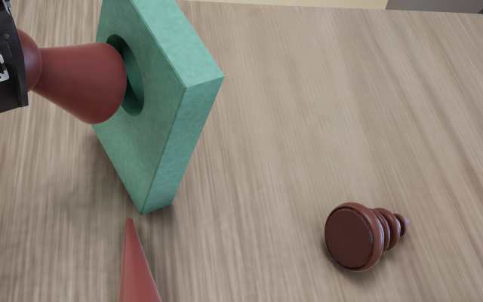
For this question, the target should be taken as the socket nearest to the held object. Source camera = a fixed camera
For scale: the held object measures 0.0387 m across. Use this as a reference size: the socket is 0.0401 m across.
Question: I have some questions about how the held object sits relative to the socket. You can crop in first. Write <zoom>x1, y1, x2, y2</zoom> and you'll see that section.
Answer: <zoom>0, 0, 190, 190</zoom>
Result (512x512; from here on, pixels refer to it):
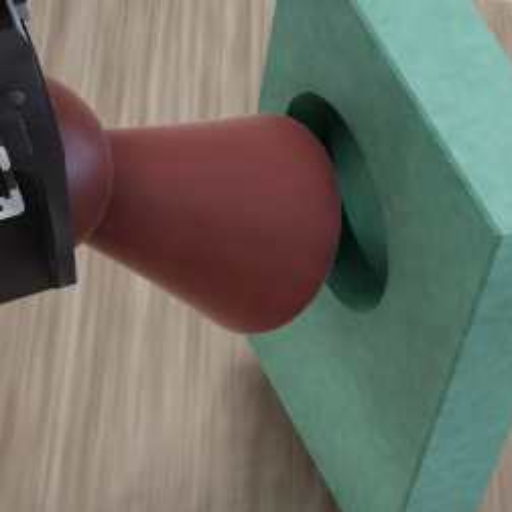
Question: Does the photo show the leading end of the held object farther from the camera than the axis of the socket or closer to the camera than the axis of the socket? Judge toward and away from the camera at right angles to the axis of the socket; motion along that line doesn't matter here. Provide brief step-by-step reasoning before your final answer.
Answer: Leading end at [266, 226], socket at [333, 204]
Gap along the axis ≈ 12.2 mm
Pushed straight in, it lands at [329, 208]
Its miss has a component of 5.2 px farther from the camera
Scale that way ≈ 2.13 px/mm
Offset = 5.2 / 2.13 = 2.4 mm
=> farther
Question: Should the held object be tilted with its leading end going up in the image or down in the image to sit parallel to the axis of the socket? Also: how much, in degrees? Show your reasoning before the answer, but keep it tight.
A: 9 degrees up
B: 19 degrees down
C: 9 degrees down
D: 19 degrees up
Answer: Leading end at [266, 226]
30 mm back along its center line: [130, 201]
If it were straight, that would be at [101, 271]
The difference has a component of 59.6 px up in the image
At about 6.16 px/mm, that's 59.6 / 6.16 = 9.7 mm
Its back end leans asin(9.7 / 30) = 19° that way, so its leading end points down in the image
=> D
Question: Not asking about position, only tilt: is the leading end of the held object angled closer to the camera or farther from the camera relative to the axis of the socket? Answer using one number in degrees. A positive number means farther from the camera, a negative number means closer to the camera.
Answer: 26
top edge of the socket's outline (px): [300, 93]
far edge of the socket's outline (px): [294, 215]
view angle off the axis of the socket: 68 degrees
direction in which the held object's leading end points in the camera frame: [0.57, 0.06, 0.82]
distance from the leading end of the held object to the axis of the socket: 2.5 mm
